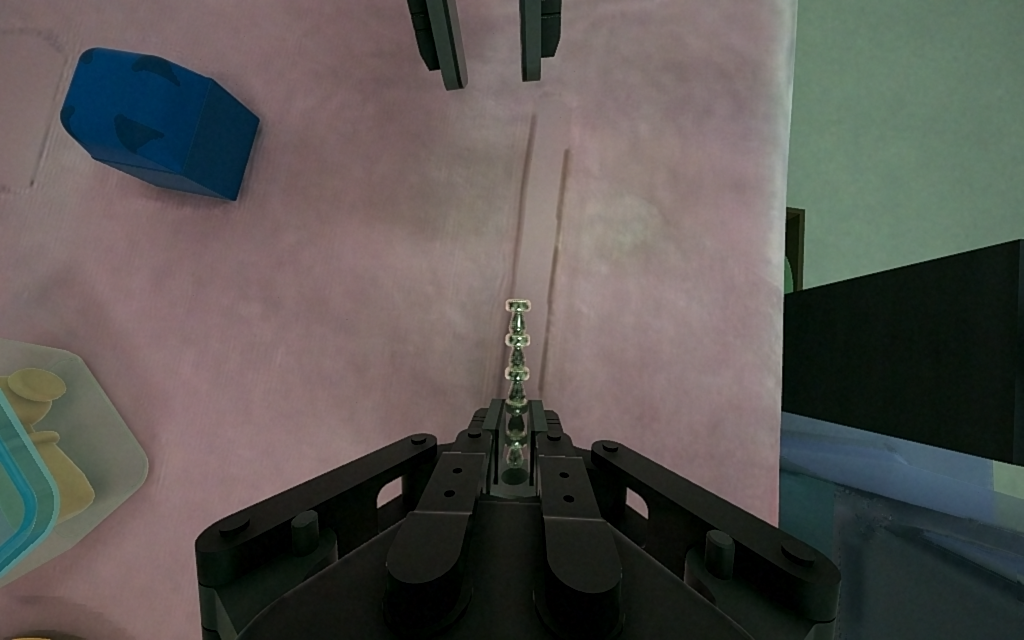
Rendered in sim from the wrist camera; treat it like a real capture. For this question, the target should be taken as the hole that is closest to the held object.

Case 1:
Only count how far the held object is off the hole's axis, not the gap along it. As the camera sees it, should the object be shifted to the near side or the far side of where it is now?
the near side
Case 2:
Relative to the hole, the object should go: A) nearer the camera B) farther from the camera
A
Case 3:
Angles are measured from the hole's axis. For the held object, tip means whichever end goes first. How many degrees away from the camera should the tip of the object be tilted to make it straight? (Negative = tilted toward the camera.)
3°
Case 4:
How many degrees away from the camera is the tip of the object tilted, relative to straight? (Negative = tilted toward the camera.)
-3°
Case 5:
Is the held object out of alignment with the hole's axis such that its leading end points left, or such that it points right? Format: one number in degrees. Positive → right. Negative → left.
-5
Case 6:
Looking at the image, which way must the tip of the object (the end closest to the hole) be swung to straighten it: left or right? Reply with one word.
right
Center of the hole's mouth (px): [514, 476]
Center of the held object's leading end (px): [514, 465]
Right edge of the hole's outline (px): [528, 474]
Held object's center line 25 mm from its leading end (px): [515, 416]
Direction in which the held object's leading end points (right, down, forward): [-0.02, 0.99, 0.10]
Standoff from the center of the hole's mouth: 2.2 mm
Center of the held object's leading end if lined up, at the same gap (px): [514, 471]
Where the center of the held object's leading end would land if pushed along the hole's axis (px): [515, 469]
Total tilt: 6°
